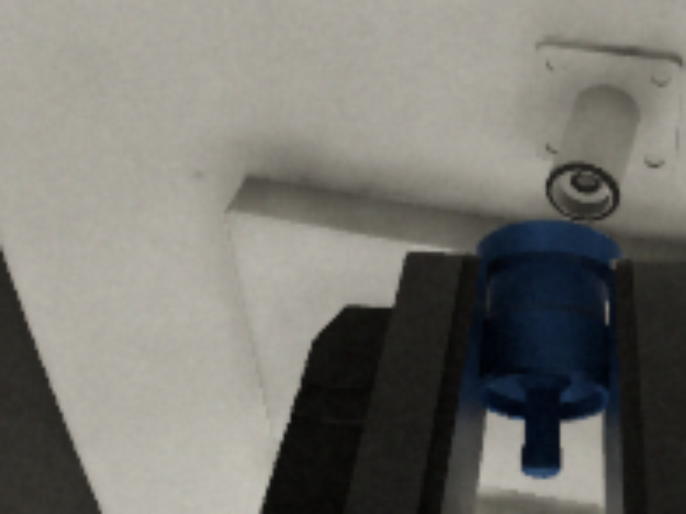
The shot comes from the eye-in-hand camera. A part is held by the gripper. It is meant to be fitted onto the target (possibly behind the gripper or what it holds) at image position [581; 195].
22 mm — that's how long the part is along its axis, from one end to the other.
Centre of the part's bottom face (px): [548, 253]
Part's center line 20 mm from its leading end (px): [540, 449]
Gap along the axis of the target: 17.8 mm
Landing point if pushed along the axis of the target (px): [584, 142]
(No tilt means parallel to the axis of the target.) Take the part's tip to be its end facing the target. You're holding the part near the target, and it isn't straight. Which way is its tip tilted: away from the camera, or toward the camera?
toward
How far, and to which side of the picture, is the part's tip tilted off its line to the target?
13° to the left
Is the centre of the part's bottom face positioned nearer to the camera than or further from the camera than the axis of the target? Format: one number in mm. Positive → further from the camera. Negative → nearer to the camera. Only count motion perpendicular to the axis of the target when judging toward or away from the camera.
-7.3
